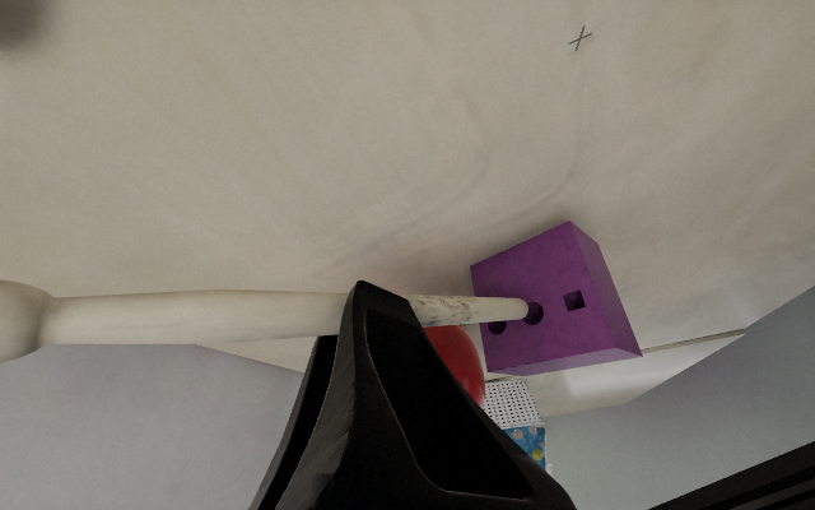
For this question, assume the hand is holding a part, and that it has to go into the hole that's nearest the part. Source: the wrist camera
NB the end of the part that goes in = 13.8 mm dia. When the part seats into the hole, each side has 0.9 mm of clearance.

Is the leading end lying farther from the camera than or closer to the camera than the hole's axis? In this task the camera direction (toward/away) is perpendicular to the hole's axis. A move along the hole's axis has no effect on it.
farther

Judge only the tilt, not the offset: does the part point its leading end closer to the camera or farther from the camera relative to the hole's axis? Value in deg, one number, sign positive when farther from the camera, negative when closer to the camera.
9

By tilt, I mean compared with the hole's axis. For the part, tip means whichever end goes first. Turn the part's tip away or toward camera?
toward

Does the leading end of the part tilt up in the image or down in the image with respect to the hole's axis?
up

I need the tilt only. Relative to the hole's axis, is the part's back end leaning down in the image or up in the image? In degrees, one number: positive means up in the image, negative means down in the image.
-9

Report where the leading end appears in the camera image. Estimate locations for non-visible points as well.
(519, 308)

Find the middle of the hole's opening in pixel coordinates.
(532, 313)

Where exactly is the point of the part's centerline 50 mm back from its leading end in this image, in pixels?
(481, 309)

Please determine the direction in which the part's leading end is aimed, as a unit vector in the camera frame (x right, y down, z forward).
[0.67, 0.11, 0.73]

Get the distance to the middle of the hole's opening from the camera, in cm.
23.6 cm

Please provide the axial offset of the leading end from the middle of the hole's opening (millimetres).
10.8 mm

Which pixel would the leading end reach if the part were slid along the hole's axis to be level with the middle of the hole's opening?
(527, 311)

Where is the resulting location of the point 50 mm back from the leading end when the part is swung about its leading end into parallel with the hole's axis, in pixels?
(473, 292)

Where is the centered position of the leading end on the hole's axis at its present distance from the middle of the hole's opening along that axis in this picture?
(524, 310)

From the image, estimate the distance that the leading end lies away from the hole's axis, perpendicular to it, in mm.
3.5 mm
